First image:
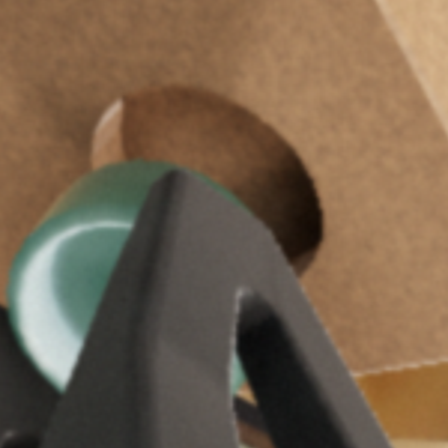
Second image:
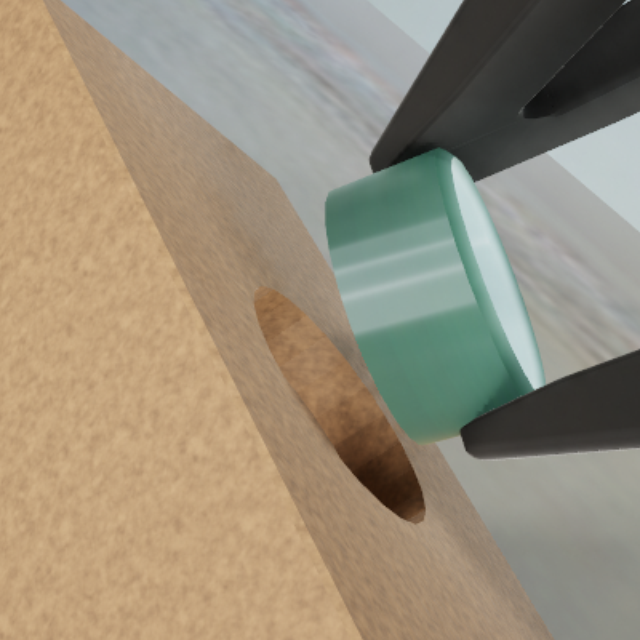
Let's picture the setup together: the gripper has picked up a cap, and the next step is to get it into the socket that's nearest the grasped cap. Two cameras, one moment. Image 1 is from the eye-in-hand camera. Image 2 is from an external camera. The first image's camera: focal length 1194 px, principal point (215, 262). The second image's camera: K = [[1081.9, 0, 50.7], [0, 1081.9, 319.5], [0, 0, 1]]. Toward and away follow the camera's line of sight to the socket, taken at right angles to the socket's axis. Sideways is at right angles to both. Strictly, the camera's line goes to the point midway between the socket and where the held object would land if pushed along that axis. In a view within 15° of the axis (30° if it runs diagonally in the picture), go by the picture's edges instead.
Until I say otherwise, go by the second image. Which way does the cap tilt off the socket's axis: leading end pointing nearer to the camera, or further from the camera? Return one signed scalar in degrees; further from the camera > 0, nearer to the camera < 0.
4
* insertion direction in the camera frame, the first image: [0.42, -0.60, 0.68]
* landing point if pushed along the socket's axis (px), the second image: (310, 362)
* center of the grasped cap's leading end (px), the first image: (157, 271)
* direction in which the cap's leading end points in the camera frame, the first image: [0.24, -0.48, 0.84]
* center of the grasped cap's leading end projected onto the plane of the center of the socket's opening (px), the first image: (191, 226)
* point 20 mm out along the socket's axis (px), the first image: (121, 303)
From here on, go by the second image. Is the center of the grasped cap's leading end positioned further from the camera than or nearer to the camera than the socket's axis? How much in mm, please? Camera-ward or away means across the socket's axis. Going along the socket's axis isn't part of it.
nearer, 1.2 mm
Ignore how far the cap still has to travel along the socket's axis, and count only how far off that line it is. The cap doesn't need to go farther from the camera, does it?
Yes, it does.
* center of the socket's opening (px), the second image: (340, 399)
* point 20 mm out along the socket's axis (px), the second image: (507, 292)
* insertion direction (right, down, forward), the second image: [-0.73, 0.56, 0.39]
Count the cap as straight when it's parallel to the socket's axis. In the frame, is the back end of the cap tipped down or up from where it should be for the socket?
down
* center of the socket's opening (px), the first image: (203, 197)
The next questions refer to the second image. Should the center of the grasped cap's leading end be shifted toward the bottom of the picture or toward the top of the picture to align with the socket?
down
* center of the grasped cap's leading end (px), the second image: (382, 314)
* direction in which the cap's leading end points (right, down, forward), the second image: [-0.82, 0.32, 0.47]
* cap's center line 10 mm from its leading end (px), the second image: (479, 282)
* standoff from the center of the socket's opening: 8.9 mm
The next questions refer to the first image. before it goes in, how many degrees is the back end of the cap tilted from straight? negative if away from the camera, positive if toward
+15°
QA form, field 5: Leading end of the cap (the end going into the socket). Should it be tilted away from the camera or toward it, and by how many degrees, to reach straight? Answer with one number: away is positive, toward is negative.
-15°
